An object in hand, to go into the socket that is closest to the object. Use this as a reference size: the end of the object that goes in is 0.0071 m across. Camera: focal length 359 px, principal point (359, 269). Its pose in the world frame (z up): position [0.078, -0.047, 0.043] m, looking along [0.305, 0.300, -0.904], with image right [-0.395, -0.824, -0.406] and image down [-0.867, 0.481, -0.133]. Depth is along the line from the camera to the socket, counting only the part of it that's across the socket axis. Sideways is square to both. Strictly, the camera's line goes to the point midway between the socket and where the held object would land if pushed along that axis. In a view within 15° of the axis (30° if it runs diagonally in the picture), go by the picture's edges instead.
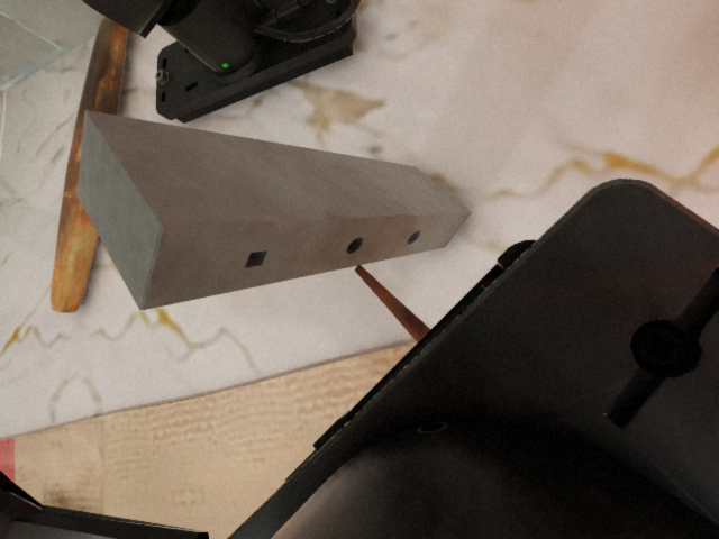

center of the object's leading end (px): (356, 267)
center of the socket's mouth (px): (355, 245)
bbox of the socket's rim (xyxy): [346, 237, 363, 253]
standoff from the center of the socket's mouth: 0.005 m
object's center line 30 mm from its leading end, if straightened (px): (406, 320)
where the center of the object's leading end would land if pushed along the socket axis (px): (348, 258)
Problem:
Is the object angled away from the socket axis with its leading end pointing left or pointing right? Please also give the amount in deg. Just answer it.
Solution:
left, 1.0 degrees
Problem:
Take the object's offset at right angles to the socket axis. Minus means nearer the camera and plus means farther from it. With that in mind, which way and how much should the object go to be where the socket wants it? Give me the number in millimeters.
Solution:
-4 mm
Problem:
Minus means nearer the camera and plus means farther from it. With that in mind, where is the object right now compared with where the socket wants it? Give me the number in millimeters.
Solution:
+4 mm
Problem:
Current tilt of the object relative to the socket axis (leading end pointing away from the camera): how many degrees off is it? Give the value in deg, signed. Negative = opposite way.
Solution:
-9.9
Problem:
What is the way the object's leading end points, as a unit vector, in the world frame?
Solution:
[0.94, 0.29, 0.17]
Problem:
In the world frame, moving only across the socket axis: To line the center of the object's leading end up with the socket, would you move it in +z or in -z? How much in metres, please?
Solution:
+z, 0.003 m
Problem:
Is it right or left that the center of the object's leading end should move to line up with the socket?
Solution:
right
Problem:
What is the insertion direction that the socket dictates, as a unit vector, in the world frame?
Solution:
[0.95, 0.31, 0.00]
